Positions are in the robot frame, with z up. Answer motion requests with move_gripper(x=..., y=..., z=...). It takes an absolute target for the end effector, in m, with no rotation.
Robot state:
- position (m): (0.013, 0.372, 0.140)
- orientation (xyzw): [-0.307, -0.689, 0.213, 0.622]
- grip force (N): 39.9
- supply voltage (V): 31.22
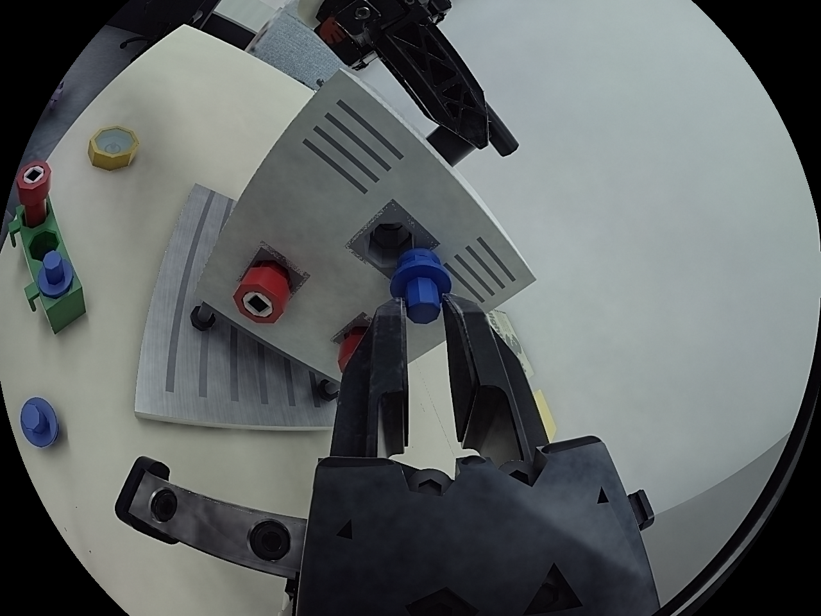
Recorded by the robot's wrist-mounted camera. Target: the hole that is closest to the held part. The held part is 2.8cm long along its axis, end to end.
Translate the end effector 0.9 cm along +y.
move_gripper(x=0.013, y=0.381, z=0.140)
